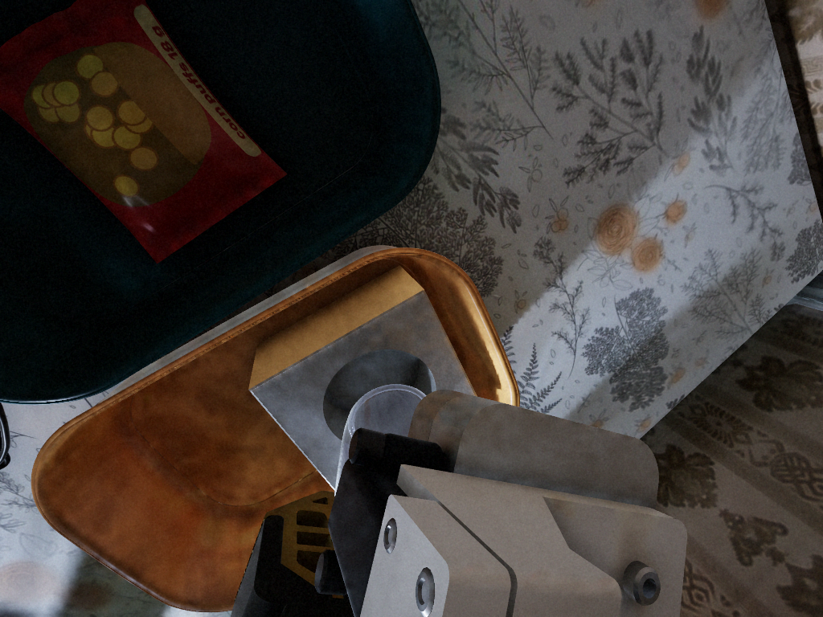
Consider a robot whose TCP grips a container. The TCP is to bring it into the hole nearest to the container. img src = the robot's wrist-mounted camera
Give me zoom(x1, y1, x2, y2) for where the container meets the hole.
zoom(280, 270, 500, 490)
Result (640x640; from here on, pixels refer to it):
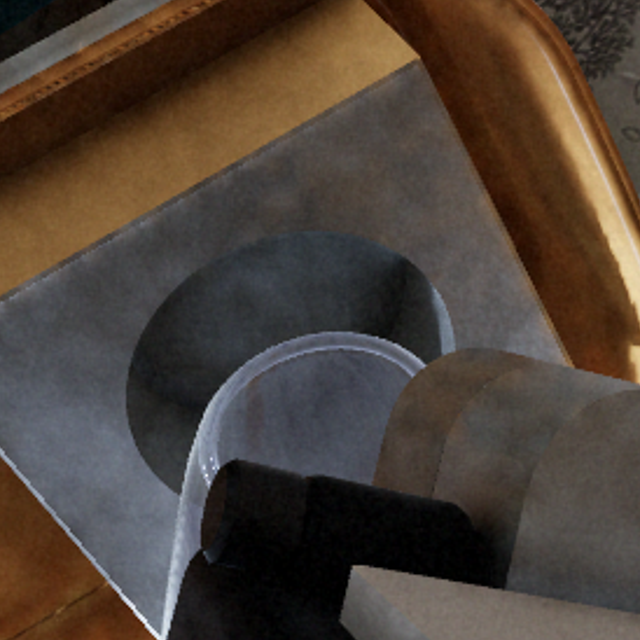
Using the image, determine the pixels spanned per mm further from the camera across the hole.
4.1
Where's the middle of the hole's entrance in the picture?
(296, 381)
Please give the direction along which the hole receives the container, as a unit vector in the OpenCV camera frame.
[-0.27, -0.34, 0.90]
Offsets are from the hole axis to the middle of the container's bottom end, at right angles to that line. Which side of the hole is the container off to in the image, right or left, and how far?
Right, 1.3 mm
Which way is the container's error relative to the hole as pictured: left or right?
Right
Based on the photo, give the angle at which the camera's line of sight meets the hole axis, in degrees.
35.6
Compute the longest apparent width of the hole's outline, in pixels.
338
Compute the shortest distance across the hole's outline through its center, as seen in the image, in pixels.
276
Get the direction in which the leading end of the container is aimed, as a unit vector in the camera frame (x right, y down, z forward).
[-0.22, -0.41, 0.89]
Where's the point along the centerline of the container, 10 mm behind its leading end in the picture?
(331, 466)
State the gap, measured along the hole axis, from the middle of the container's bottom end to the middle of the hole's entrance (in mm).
5.8
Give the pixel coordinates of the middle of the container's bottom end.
(322, 432)
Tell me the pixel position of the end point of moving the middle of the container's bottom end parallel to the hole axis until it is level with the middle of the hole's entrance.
(315, 415)
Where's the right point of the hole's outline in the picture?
(450, 320)
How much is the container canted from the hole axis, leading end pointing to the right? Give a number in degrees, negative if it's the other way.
3.9
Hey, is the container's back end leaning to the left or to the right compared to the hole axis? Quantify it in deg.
3.9 degrees left
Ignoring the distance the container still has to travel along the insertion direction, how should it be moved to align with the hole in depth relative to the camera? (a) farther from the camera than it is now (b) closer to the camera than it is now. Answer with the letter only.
b
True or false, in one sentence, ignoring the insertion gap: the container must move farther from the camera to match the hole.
False, it must not move farther from the camera.
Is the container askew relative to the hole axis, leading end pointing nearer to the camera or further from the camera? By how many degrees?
2.7 degrees nearer
